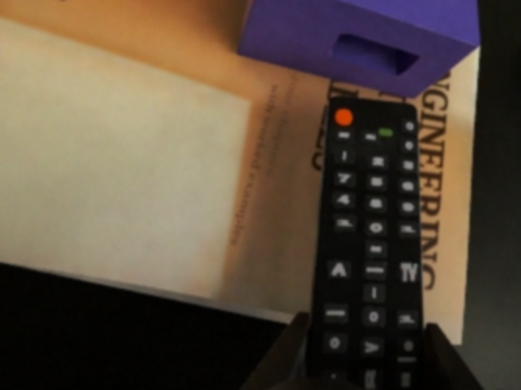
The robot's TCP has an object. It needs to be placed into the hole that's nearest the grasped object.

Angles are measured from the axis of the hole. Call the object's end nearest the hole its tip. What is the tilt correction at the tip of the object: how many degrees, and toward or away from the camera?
4° away from the camera
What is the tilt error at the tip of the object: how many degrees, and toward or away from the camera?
4° toward the camera
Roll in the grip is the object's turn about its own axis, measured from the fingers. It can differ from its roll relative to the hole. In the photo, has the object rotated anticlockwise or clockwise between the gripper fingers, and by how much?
It has rotated 7° clockwise between the fingers.
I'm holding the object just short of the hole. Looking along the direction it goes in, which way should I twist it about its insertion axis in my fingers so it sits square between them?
Counterclockwise
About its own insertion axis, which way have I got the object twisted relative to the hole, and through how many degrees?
Counterclockwise, through 12 degrees.
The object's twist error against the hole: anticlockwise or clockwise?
The twist error is anticlockwise.
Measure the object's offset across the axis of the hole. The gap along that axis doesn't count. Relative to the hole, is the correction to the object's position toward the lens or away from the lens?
Away from the lens
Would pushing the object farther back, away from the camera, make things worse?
No
